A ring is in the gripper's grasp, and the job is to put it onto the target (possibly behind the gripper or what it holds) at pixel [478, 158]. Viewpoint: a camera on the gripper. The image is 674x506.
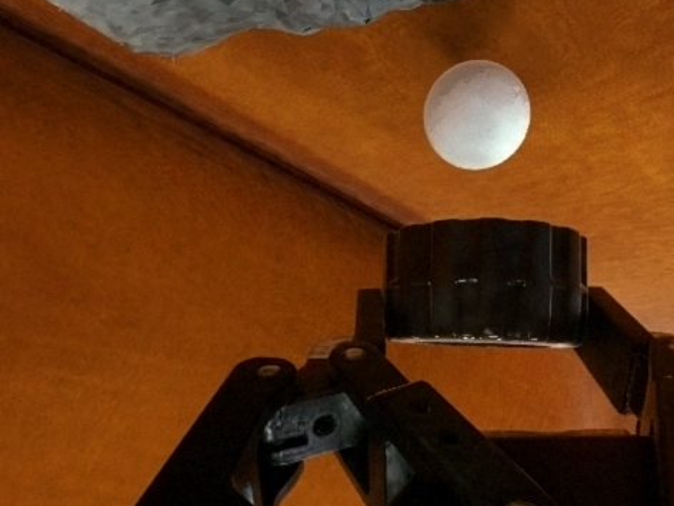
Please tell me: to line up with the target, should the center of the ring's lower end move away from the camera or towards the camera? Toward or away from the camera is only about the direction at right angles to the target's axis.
away
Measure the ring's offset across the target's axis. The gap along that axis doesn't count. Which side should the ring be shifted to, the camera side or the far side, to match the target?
The far side, 2.7 mm.
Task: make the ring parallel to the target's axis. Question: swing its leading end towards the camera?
no
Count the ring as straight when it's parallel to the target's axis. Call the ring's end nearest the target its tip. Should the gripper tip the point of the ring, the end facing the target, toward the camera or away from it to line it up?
Away from it
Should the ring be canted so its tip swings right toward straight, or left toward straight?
Left
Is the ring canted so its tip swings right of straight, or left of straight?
Right
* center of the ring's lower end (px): [481, 241]
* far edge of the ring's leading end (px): [484, 260]
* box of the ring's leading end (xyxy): [383, 215, 587, 260]
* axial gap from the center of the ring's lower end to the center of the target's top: 33.6 mm
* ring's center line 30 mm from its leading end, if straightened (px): [486, 334]
